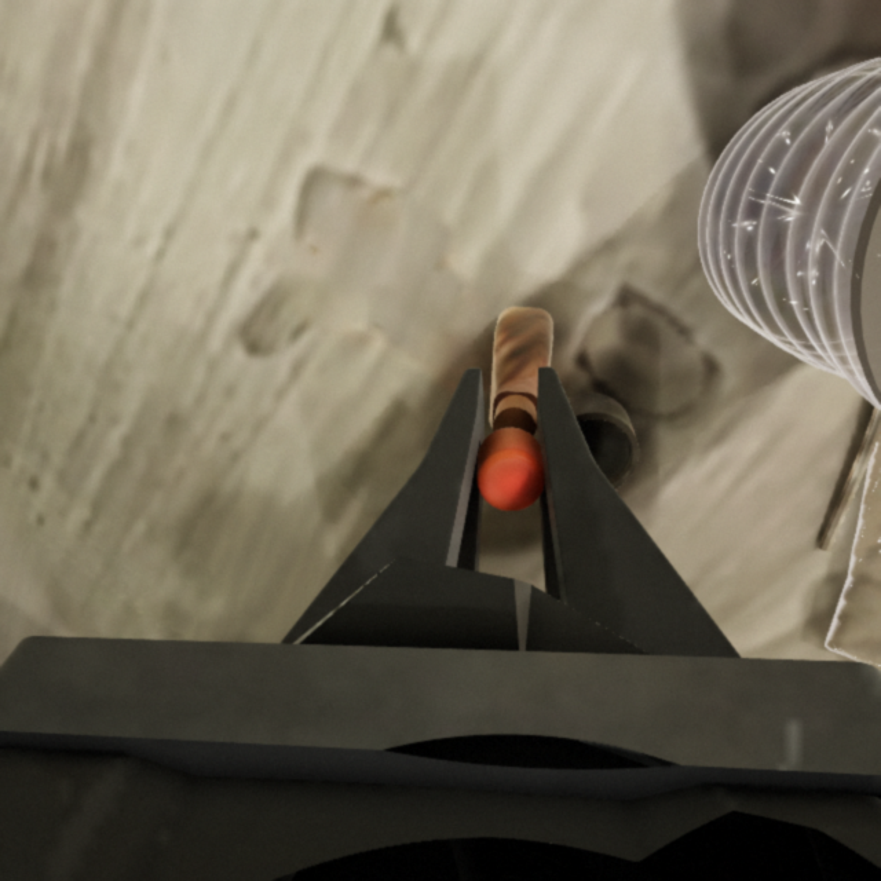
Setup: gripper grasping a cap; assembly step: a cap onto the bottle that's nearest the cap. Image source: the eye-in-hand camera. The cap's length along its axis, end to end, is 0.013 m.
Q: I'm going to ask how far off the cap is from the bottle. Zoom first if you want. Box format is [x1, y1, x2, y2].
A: [440, 380, 580, 520]
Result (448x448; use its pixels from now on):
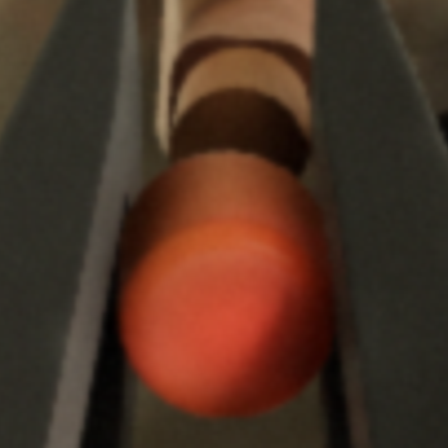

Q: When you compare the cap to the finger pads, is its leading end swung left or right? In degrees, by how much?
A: 1 degree left

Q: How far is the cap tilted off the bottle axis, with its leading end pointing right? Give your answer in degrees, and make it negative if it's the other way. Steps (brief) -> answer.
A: Leading end at (224, 244)
10 mm back along its center line: (226, 305)
If it were straight, that would be at (216, 310)
The difference has a component of 9.1 px right
At about 17.95 px/mm, that's 9.1 / 17.95 = 0.5 mm
Its rear end leans asin(0.5 / 10) = 3° that way, so its leading end points left
Answer: -3

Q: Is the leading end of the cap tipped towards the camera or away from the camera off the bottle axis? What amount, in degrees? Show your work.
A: If it were straight, the cap would be seen about 22° from end-on
It's seen about 20° from end-on
Its rear end leans 22 - 20 = 2° towards the camera, so its leading end points away from the camera
Answer: 2 degrees away
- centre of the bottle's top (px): (237, 152)
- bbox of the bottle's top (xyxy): [168, 87, 306, 215]
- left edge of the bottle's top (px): (168, 144)
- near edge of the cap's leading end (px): (237, 146)
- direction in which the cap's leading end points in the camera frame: [0.09, -0.32, 0.94]
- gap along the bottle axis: 16.8 mm
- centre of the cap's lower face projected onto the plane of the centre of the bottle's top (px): (236, 152)
